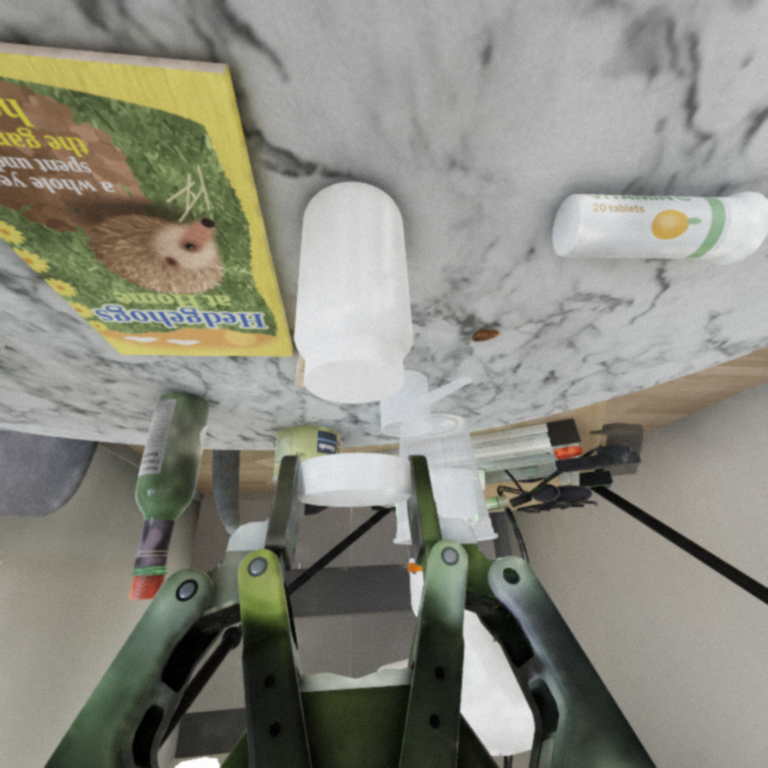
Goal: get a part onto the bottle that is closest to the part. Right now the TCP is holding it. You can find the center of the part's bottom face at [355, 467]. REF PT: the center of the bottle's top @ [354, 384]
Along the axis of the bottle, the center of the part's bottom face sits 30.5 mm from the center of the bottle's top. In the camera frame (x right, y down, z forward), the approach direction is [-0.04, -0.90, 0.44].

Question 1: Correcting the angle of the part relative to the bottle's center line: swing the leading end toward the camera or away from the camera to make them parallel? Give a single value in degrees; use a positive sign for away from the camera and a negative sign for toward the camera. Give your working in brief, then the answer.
If it were straight, the part would be seen about 76° from end-on
It's seen about 77° from end-on
Its tail end leans 77 - 76 = 1° away from the camera, so its leading end points toward the camera
=> +1
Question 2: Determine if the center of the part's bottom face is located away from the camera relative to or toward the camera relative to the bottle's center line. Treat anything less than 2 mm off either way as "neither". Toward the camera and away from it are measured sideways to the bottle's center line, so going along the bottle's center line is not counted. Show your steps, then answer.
Leading end at [355, 467], bottle at [354, 384]
Gap along the axis ≈ 30.5 mm
Pushed straight on, it lands at [355, 400]
Its miss has a component of 16.2 px away from the camera
Scale that way ≈ 0.98 px/mm
Offset = 16.2 / 0.98 = 16.5 mm
=> away
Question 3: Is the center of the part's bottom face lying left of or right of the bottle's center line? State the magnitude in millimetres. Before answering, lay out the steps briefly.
Leading end at [355, 467], bottle at [354, 384]
Gap along the axis ≈ 30.5 mm
Pushed straight on, it lands at [355, 400]
Its miss has a component of 0.4 px right
Scale that way ≈ 2.31 px/mm
Offset = 0.4 / 2.31 = 0.2 mm
=> right, 0.2 mm
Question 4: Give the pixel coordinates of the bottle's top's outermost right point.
[404, 383]
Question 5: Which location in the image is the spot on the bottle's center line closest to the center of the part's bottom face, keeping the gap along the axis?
[355, 456]
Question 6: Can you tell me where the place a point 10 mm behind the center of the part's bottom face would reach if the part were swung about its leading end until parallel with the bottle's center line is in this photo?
[356, 491]
